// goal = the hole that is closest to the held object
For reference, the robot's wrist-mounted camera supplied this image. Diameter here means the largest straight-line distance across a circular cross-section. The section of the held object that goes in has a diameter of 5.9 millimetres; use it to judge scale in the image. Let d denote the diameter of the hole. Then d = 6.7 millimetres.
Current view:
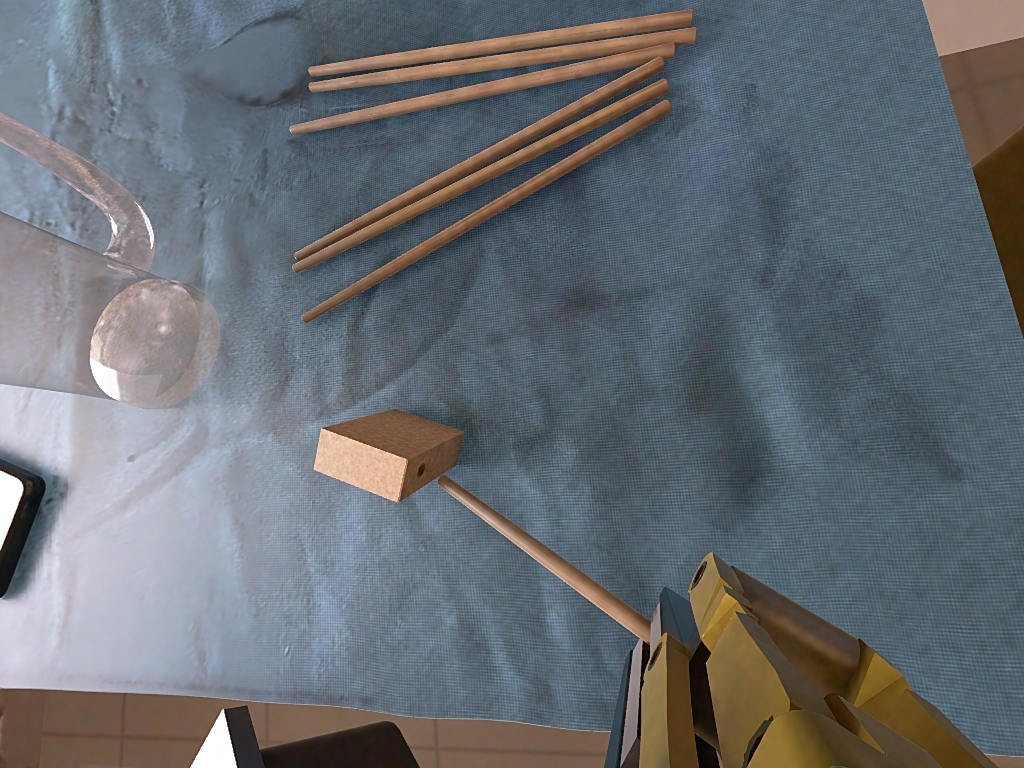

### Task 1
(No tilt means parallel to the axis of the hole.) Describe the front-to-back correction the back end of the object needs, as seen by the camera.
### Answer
Leaning away from the camera

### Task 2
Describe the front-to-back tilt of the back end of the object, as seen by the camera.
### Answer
Leaning toward the camera

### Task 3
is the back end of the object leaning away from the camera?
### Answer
no

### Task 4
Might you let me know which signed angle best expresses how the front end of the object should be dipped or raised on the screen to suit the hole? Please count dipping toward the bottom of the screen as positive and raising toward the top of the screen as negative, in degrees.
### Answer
+14°

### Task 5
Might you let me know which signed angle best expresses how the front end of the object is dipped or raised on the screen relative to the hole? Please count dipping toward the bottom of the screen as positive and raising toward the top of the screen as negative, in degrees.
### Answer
-14°

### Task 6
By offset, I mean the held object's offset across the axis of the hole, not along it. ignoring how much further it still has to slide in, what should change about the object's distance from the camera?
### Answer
make it closer

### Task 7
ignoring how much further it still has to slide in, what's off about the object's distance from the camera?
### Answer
it's too far

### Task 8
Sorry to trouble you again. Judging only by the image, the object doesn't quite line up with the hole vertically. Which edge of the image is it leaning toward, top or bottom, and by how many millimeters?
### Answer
Bottom, 0.6 mm

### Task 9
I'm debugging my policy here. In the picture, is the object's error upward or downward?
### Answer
Downward
